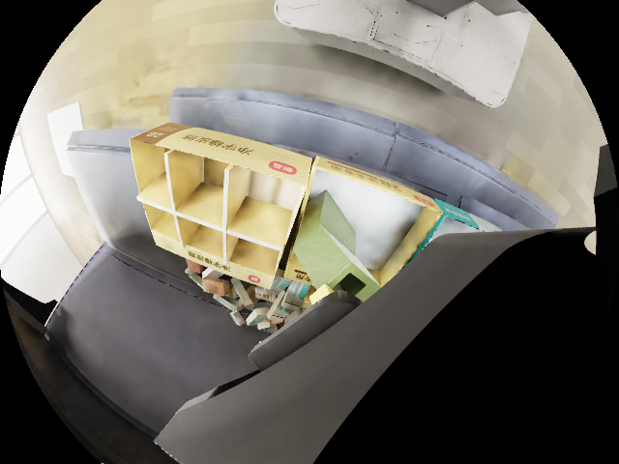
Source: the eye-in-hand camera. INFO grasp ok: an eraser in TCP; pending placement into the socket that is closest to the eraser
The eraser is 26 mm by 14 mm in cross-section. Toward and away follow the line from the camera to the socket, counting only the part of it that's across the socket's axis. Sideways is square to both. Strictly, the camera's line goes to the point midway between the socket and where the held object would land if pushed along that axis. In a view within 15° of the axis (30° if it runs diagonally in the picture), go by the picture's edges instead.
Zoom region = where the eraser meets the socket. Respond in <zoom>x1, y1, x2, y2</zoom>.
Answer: <zoom>240, 220, 410, 390</zoom>
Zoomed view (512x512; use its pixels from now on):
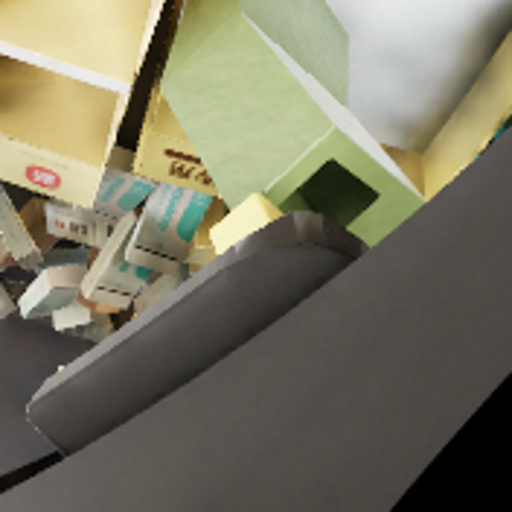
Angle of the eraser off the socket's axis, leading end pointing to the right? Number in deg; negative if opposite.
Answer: 2
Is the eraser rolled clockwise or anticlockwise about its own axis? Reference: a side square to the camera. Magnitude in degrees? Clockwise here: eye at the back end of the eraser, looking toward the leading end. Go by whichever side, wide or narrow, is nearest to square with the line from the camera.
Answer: Anticlockwise, 18 degrees
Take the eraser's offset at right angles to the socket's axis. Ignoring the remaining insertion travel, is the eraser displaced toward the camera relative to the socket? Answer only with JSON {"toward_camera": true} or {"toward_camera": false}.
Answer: {"toward_camera": true}
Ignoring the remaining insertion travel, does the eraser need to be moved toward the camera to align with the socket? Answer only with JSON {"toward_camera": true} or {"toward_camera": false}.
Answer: {"toward_camera": false}
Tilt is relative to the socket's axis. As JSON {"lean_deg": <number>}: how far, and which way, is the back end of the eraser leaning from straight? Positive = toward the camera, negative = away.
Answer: {"lean_deg": 15}
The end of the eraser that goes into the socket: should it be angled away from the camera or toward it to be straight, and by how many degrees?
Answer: Toward the camera, 15°
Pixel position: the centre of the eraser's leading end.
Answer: (266, 238)
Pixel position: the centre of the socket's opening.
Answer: (331, 202)
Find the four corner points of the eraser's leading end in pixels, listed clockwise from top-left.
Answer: (206, 230), (255, 188), (321, 244), (276, 281)
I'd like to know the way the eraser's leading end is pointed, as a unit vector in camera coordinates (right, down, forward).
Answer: [-0.25, -0.37, 0.89]
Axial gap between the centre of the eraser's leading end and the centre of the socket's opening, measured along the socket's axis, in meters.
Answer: 0.0032 m
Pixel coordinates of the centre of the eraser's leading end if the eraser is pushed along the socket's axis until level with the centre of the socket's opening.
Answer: (260, 228)
